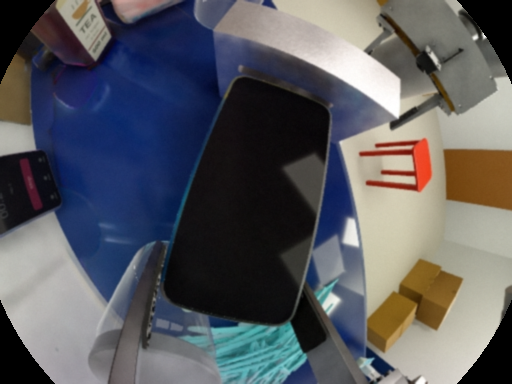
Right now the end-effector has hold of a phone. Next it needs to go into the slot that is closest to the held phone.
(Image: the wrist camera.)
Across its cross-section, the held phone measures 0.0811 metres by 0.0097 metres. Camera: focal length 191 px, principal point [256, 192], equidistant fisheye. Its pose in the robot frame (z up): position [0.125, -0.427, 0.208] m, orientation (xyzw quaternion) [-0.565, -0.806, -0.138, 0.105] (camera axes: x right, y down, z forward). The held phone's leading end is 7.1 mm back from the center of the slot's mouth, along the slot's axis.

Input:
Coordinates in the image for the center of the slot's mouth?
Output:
[286, 85]

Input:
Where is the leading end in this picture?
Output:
[284, 91]

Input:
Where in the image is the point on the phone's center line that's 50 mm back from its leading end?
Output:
[271, 143]

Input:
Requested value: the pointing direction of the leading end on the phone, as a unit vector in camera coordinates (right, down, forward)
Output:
[0.25, -0.94, 0.25]

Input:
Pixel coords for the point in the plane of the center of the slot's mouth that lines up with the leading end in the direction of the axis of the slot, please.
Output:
[287, 84]

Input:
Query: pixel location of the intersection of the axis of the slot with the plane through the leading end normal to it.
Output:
[284, 92]

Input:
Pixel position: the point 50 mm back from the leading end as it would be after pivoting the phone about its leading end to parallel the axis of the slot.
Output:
[263, 148]

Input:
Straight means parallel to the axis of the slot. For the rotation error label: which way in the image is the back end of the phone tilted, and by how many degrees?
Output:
Right, 4°

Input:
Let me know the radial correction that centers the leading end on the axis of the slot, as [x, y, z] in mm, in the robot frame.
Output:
[0.0, 0.6, -2.2]

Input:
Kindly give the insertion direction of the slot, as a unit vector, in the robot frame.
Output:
[-1.00, 0.00, 0.00]

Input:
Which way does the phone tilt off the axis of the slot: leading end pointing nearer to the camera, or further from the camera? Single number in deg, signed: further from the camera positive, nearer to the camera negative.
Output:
14

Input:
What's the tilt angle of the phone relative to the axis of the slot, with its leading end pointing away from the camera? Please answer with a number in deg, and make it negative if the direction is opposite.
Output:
14

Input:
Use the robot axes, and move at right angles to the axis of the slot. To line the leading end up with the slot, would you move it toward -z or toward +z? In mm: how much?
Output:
-z, 2.2 mm

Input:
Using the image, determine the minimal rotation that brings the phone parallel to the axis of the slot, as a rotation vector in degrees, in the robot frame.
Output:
[0, 14, 0]

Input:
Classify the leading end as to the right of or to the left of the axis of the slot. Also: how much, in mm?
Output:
Right, 0.1 mm
